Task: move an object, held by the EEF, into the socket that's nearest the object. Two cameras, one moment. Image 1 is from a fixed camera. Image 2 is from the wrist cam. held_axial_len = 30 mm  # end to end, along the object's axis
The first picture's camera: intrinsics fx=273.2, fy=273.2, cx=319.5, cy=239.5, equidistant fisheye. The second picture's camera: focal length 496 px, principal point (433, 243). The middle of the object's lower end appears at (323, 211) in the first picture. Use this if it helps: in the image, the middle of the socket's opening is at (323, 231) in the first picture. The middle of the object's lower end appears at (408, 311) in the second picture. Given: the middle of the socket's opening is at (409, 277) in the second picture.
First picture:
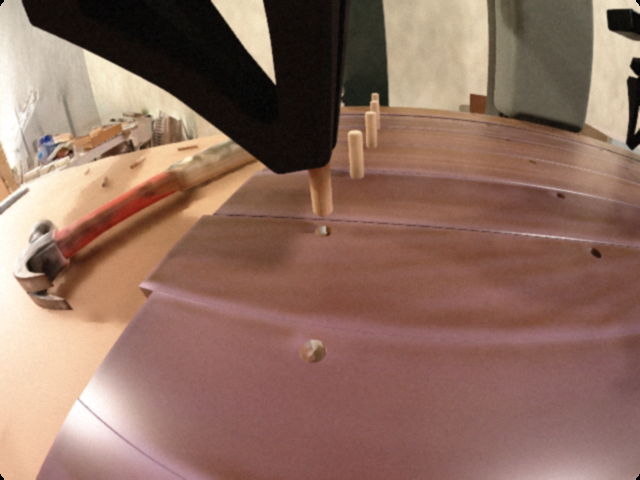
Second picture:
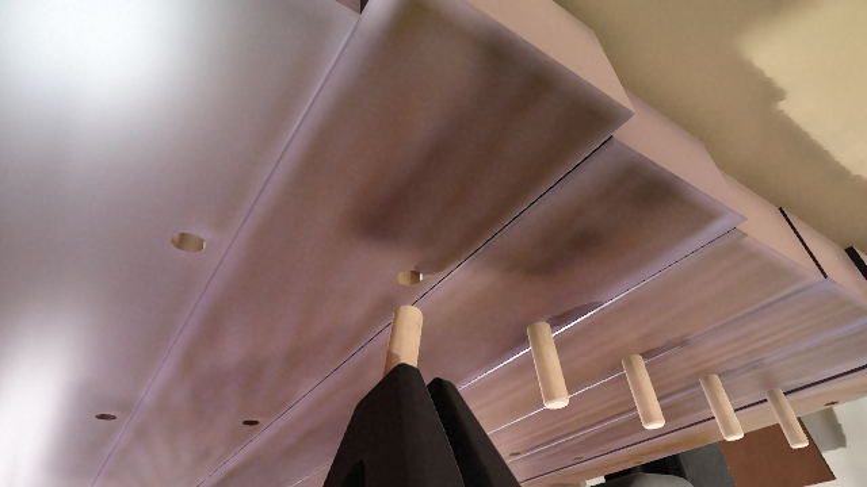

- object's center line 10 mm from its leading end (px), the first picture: (320, 183)
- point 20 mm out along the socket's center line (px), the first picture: (316, 170)
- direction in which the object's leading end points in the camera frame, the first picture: [0.08, 0.66, 0.75]
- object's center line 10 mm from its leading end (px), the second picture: (401, 359)
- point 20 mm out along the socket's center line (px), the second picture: (416, 373)
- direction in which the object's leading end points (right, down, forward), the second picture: [0.10, -0.77, 0.63]
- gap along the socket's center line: 7.4 mm
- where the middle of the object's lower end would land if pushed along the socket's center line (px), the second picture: (406, 279)
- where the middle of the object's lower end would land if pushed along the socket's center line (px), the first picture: (325, 232)
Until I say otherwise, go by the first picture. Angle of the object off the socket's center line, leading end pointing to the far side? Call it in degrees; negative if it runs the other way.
11
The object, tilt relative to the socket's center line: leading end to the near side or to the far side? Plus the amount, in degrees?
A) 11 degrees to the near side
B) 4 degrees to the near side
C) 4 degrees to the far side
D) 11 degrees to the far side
D
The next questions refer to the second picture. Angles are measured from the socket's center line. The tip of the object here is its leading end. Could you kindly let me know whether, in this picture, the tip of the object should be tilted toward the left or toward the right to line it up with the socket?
The tip should be tilted toward the left.
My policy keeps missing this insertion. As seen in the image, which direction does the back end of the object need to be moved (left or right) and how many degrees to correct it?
Right, 11 degrees
